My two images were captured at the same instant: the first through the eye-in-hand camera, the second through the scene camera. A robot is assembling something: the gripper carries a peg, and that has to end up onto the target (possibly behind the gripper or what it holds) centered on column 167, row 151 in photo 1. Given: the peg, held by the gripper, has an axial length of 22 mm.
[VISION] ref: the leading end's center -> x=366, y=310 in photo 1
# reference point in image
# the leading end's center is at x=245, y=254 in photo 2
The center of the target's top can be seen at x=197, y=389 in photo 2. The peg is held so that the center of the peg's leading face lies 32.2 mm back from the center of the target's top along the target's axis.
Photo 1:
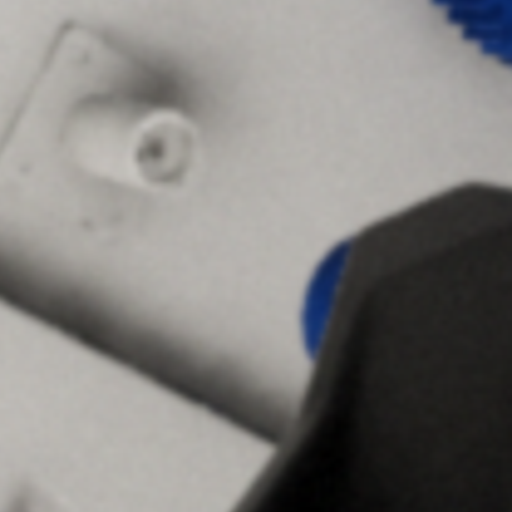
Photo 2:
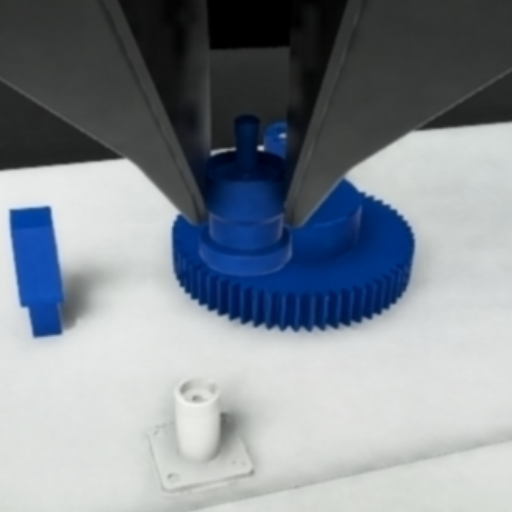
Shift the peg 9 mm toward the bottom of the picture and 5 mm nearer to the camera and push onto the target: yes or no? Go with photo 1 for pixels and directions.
No. That move goes the wrong way. Move the peg 9 mm toward the top of the picture and 5 mm nearer to the camera. Then guide it straight on.
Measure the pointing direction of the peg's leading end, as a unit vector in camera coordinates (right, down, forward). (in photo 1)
[-0.55, -0.04, 0.83]
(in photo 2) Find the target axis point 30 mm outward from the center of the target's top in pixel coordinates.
x=193, y=247
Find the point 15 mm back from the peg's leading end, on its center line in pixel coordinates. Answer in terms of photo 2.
x=246, y=162
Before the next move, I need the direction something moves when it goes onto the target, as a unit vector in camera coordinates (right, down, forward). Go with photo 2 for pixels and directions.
[-0.04, 0.80, 0.60]
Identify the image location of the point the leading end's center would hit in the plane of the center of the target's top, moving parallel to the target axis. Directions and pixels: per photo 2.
x=242, y=409
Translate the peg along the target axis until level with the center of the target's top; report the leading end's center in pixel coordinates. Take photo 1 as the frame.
x=181, y=248
